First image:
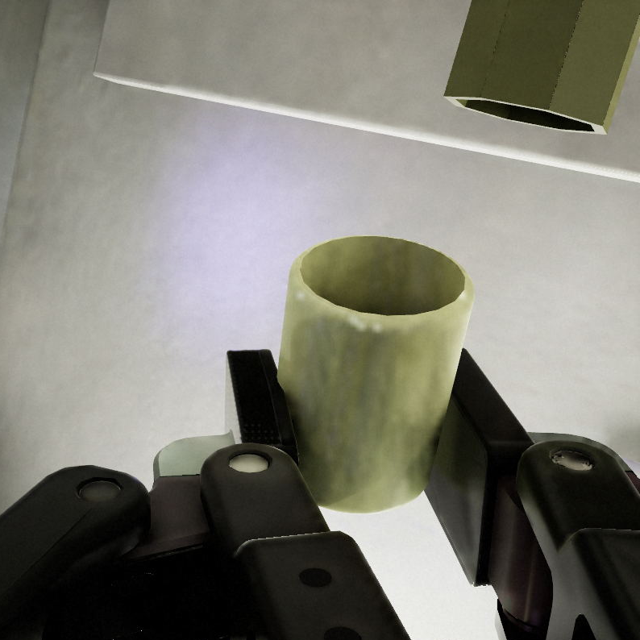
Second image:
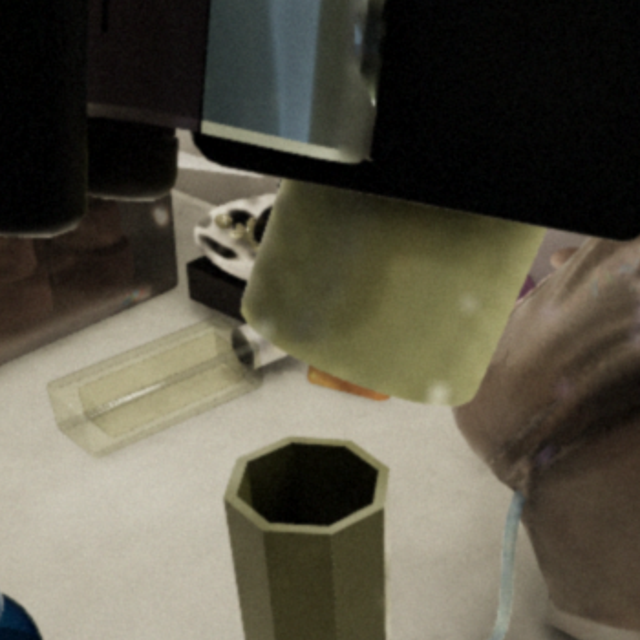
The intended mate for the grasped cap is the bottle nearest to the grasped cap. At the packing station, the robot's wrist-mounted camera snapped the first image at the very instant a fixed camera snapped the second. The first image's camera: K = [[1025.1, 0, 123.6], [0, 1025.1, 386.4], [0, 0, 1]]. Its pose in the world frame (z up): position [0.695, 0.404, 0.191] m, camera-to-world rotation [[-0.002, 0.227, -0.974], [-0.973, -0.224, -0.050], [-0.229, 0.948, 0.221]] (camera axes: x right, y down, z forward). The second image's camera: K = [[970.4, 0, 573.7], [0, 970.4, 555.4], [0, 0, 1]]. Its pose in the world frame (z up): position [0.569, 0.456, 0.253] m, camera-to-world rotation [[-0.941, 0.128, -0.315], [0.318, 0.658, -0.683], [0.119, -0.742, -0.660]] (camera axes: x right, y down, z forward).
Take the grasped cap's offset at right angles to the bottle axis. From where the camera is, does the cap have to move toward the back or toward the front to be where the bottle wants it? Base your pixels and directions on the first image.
front
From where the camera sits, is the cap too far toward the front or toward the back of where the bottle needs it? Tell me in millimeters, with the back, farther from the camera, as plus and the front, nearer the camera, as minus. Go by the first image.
+1.7 mm
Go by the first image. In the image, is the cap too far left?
Yes
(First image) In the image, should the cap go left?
No
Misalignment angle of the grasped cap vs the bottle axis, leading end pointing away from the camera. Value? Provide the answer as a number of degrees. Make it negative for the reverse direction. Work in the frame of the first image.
-26
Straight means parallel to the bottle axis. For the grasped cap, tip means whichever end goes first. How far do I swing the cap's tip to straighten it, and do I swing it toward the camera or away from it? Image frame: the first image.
26°, away from the camera
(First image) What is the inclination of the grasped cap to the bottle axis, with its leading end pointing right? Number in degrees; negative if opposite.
-6
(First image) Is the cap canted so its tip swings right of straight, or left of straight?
Left
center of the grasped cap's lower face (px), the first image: (381, 272)
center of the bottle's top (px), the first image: (524, 115)
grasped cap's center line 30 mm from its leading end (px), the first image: (356, 443)
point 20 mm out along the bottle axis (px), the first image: (476, 268)
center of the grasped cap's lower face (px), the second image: (358, 359)
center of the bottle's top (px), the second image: (308, 482)
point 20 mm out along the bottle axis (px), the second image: (298, 342)
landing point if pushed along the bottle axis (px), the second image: (363, 531)
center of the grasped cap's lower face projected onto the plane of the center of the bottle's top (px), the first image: (433, 97)
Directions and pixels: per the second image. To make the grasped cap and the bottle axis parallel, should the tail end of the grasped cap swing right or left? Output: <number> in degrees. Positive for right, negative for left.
-21
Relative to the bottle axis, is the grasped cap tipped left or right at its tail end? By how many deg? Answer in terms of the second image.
right, 21 degrees
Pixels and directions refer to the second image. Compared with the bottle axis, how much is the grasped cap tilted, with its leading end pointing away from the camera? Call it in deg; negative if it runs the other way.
-17
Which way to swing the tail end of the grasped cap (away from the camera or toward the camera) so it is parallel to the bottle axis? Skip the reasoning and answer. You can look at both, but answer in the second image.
toward
